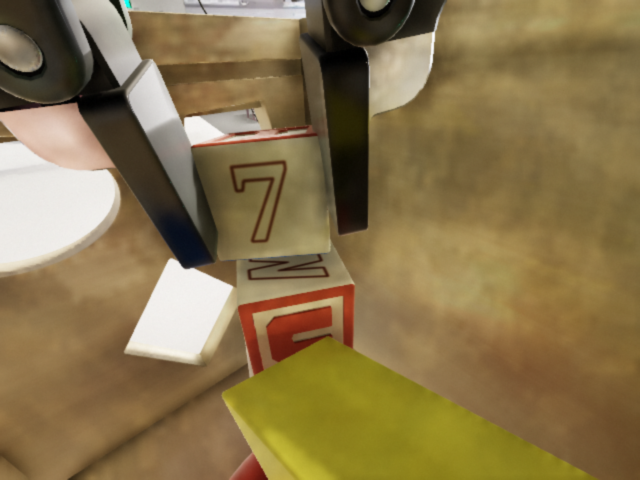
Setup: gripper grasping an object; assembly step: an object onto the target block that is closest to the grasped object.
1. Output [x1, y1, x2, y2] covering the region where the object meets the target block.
[120, 80, 410, 370]
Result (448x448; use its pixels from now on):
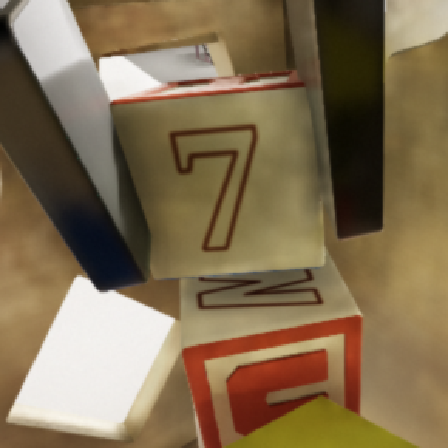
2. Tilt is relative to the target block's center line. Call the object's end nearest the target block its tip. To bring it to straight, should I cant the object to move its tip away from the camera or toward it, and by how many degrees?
Tip away from the camera, 7°
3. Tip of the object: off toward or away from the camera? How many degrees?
Toward, 7°
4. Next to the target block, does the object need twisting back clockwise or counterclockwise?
counterclockwise
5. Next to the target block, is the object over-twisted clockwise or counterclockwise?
clockwise
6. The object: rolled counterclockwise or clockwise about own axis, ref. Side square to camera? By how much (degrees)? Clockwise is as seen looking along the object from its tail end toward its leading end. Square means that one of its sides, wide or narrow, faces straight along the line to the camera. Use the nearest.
clockwise, 11°
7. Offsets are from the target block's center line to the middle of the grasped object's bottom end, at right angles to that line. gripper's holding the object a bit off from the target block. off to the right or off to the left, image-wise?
to the left
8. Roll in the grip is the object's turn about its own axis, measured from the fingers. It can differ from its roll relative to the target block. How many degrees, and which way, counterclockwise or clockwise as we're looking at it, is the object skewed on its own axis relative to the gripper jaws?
9 degrees clockwise
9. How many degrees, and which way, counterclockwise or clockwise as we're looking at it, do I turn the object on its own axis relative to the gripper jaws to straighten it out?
9 degrees counterclockwise
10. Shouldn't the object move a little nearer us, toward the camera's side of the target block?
Yes
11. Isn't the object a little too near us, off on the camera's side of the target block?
No
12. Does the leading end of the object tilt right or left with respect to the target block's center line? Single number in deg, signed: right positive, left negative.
2
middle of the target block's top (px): [261, 279]
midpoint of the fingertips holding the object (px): [238, 222]
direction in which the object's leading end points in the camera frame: [0.09, 0.90, 0.42]
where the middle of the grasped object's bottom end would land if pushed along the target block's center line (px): [250, 253]
